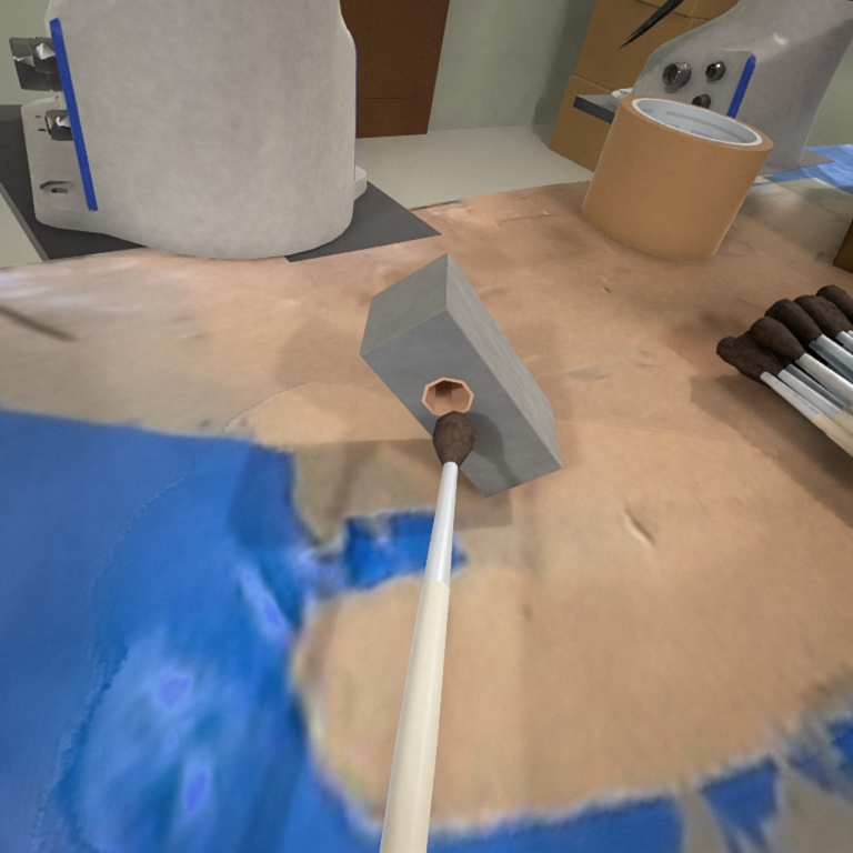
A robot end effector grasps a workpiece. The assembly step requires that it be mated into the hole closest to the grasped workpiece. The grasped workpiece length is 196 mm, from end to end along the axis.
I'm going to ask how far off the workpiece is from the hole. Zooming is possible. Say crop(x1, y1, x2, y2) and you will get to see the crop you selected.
crop(340, 360, 530, 550)
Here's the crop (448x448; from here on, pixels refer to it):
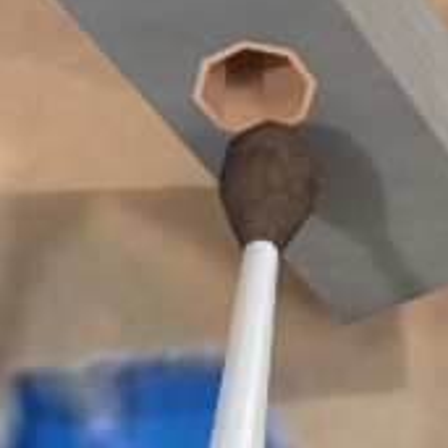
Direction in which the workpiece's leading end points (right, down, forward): [0.12, -0.63, 0.76]

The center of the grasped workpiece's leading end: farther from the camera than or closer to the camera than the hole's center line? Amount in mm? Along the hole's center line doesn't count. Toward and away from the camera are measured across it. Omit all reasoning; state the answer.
Farther, 2 mm

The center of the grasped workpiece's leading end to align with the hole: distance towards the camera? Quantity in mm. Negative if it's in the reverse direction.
2
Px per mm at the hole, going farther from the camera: 6.1
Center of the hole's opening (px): (254, 90)

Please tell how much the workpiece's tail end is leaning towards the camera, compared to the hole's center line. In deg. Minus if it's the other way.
3
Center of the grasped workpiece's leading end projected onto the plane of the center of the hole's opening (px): (275, 101)
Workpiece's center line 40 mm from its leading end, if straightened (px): (272, 403)

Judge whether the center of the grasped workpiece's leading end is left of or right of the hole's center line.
Right

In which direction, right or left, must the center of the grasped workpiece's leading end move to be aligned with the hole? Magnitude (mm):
Left, 3 mm

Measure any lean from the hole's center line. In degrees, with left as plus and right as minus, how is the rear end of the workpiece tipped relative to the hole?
+4°

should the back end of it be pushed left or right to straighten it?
right
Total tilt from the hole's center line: 5°
